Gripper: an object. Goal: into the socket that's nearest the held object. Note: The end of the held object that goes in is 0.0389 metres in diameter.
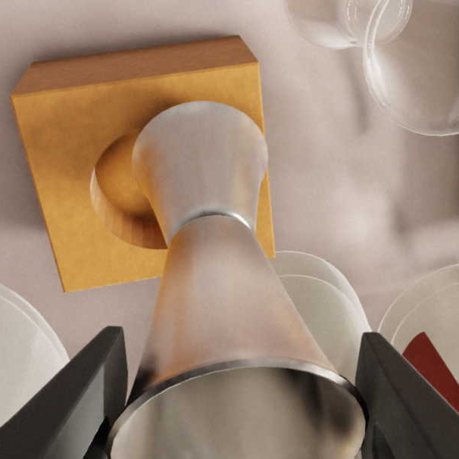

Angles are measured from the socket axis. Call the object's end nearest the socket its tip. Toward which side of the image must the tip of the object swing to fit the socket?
Left
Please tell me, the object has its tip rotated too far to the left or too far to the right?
Too far to the right.
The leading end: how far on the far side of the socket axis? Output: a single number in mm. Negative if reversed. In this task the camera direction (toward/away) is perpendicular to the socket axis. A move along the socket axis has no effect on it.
-13
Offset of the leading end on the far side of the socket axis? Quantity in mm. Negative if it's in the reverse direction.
-13
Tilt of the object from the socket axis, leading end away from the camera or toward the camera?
toward
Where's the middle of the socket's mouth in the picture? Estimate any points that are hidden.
[161, 190]
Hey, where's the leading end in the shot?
[200, 161]
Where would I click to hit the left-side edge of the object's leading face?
[132, 169]
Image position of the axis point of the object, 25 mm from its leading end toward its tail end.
[207, 213]
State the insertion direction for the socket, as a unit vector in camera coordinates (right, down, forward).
[-0.15, -0.41, 0.90]
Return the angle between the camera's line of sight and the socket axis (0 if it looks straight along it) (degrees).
26 deg
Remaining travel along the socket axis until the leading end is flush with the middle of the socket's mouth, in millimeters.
12 mm
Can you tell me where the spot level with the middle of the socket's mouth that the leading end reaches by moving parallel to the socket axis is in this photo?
[197, 145]
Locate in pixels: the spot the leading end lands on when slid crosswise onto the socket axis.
[162, 208]
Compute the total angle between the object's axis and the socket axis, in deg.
9 deg
